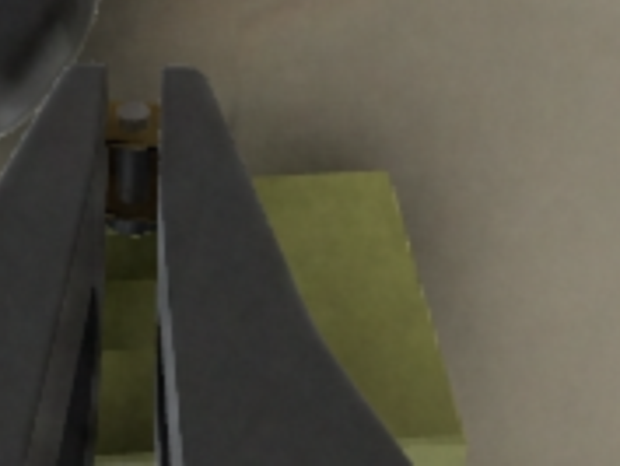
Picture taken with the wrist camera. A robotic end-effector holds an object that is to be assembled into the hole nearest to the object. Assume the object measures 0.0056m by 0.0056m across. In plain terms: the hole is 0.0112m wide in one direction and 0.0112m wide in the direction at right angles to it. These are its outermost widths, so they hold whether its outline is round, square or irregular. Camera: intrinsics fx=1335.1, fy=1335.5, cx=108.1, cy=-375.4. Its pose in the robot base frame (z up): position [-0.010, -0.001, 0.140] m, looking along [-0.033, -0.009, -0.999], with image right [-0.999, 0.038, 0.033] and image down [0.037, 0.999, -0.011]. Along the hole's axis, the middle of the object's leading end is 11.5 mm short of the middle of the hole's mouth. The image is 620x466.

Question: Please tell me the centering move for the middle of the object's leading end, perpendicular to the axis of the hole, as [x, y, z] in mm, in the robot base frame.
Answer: [-0.3, -1.4, -2.9]
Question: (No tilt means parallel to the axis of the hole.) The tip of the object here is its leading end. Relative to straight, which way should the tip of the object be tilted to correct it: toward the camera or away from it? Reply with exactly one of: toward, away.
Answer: away
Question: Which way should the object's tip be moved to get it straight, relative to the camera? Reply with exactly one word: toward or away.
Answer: away
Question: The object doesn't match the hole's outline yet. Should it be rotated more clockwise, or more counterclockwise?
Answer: It should be rotated more counterclockwise.
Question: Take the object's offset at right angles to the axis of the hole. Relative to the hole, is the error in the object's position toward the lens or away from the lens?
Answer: Toward the lens
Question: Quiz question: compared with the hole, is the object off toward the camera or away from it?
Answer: Toward it
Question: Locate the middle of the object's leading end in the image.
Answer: [134, 225]
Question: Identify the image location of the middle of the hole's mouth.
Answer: [136, 288]
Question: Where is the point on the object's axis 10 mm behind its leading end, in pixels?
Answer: [133, 113]
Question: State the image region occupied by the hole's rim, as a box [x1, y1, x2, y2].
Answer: [70, 230, 209, 352]
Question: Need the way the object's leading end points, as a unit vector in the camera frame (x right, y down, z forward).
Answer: [0.01, 0.98, 0.22]
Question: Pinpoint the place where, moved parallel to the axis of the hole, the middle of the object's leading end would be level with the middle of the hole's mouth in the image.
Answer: [135, 322]
